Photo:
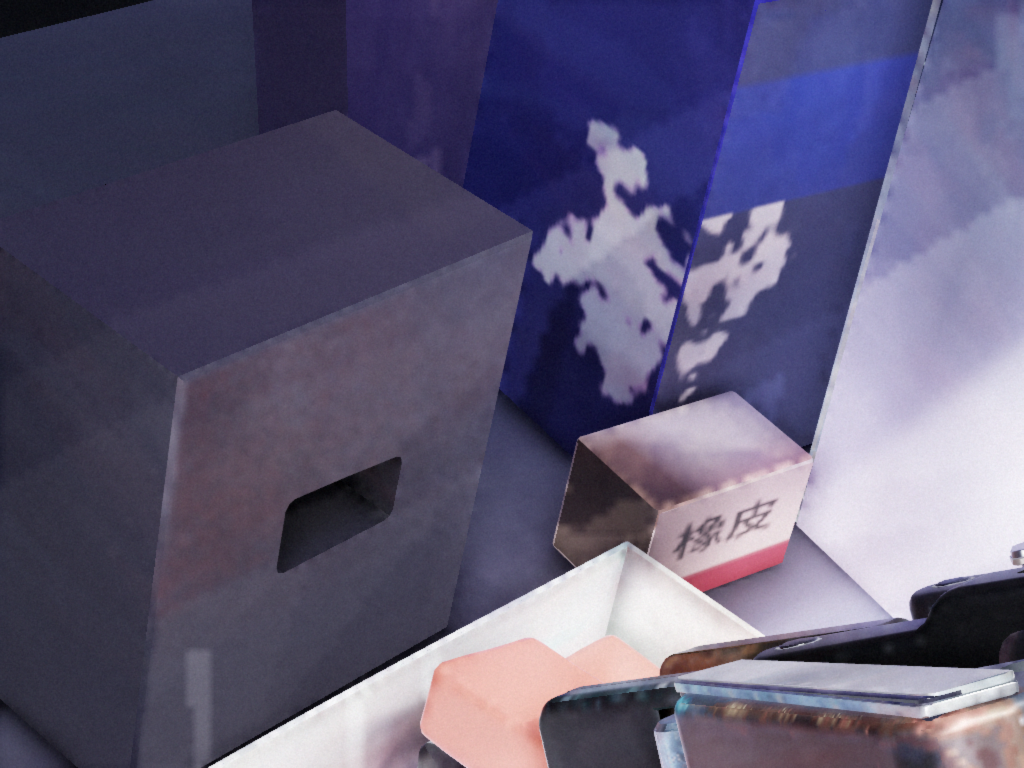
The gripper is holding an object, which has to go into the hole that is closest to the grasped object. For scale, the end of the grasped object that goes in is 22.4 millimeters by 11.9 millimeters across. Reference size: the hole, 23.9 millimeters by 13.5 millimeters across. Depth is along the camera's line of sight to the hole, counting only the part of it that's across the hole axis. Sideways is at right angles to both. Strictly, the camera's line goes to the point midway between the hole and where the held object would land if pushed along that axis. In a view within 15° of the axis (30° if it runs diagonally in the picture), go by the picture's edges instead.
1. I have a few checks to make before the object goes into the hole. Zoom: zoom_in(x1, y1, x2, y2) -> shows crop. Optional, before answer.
zoom_in(160, 268, 660, 768)
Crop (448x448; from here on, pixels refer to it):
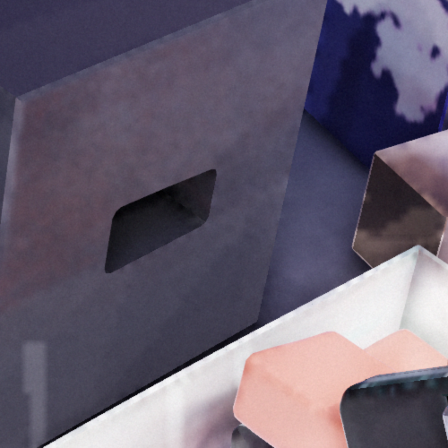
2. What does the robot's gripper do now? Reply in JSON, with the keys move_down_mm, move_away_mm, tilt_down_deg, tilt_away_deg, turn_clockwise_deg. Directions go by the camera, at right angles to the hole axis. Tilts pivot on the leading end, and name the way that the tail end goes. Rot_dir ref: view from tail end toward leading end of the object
{"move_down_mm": -7.7, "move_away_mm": -4.4, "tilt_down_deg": 3, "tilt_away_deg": 4, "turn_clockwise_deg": -11}
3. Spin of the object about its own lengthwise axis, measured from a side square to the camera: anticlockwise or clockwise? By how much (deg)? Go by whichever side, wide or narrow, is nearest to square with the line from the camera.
Anticlockwise, 33.7°
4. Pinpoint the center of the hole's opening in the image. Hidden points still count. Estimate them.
(162, 217)
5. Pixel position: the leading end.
(281, 367)
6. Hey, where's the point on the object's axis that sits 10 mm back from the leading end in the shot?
(329, 399)
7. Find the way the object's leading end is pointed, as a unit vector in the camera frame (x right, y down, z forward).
[-0.74, -0.42, 0.53]
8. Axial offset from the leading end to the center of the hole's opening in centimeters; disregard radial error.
3.09 cm
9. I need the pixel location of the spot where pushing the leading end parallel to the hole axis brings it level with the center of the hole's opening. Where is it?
(144, 263)
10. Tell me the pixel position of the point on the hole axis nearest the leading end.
(301, 319)
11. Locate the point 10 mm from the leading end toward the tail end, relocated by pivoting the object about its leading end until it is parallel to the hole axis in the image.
(328, 403)
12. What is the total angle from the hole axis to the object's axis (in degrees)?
4.7°
